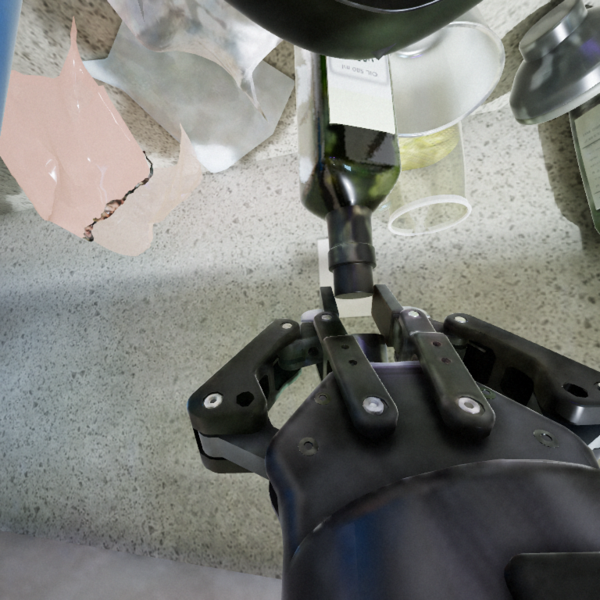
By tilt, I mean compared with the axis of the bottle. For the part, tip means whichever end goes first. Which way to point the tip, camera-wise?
Toward the camera.
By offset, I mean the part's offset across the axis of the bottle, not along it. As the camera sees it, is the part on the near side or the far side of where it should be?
the near side
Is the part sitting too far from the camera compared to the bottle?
No
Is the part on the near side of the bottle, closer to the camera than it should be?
Yes
